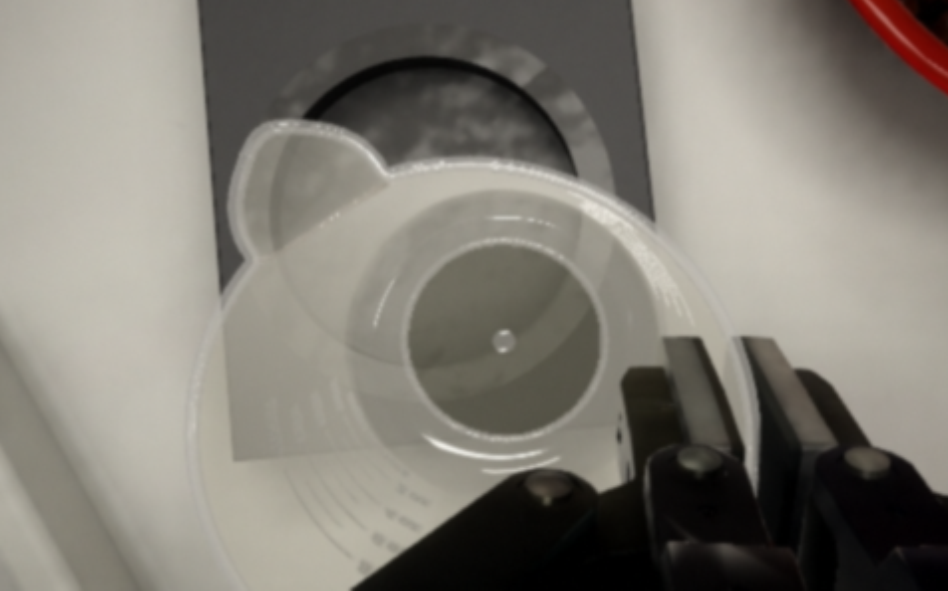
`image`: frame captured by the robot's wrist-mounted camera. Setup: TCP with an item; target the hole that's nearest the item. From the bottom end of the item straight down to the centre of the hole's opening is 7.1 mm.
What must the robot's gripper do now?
Swing the item's top 11 degrees up in the image, pivoting on its leading end. Move the item 1.9 cm left and 3.0 cm up in the image. Then slide it straight in.

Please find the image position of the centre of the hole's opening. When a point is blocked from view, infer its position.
[424, 210]

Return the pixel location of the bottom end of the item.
[504, 340]

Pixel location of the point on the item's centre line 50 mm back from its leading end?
[487, 391]

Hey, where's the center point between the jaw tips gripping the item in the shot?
[709, 395]

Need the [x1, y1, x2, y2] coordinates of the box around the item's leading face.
[378, 213, 631, 463]

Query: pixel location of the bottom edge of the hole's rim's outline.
[423, 367]

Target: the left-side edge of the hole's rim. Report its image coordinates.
[269, 210]

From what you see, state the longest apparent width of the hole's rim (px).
313 px

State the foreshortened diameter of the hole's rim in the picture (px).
308 px

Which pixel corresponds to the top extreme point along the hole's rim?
[425, 56]

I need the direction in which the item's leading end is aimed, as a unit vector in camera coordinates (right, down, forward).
[0.06, -0.11, 0.99]

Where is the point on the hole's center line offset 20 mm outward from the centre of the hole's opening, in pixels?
[413, 198]

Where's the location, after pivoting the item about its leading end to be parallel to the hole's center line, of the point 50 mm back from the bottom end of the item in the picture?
[493, 339]

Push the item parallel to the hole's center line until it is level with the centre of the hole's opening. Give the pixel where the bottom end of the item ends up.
[505, 340]
